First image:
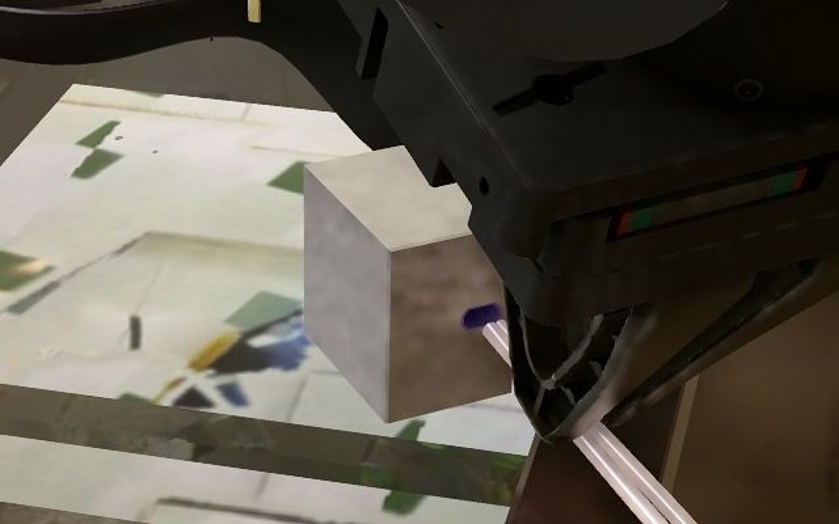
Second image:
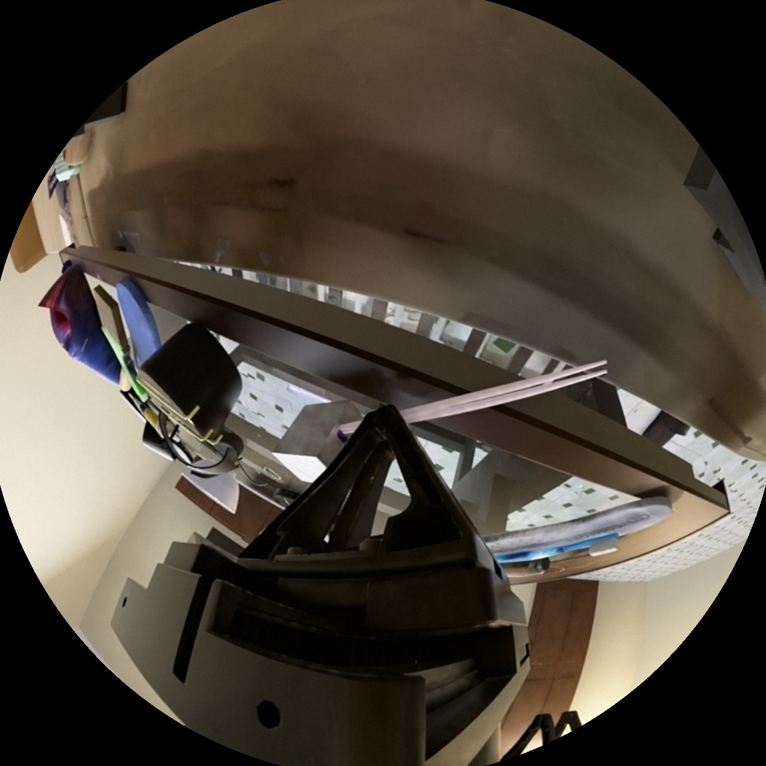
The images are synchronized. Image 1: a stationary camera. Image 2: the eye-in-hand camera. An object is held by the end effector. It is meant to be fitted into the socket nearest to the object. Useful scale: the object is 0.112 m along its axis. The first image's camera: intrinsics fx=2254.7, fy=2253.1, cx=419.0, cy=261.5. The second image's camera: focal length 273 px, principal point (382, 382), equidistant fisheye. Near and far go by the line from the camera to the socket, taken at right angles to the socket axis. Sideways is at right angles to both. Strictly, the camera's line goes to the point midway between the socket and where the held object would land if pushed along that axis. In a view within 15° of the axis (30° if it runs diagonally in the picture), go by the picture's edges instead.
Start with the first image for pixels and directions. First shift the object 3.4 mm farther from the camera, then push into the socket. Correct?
Not yet. That move goes the wrong way. Swing the object's rear end 3° up in the image and 7° closer to the camera, pivoting on its leading end. Shift the object 3.4 mm closer to the camera. Then guide it straight in.
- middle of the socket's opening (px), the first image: (481, 316)
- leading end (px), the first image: (494, 328)
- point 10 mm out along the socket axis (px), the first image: (507, 342)
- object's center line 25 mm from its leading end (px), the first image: (567, 409)
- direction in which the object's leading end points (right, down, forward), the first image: [-0.48, -0.54, 0.70]
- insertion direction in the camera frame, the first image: [-0.45, -0.44, 0.78]
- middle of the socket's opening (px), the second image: (342, 436)
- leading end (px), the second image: (343, 429)
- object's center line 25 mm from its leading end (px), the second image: (388, 420)
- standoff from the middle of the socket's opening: 0.8 mm
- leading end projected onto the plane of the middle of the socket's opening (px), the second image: (341, 429)
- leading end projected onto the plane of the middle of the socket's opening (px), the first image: (492, 325)

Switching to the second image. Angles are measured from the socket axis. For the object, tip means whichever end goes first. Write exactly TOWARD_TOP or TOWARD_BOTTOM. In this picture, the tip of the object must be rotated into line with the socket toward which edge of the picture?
TOWARD_TOP

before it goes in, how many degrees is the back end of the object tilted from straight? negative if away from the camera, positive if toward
-3°

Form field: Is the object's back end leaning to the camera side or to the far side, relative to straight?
The back end leans 3° to the far side.
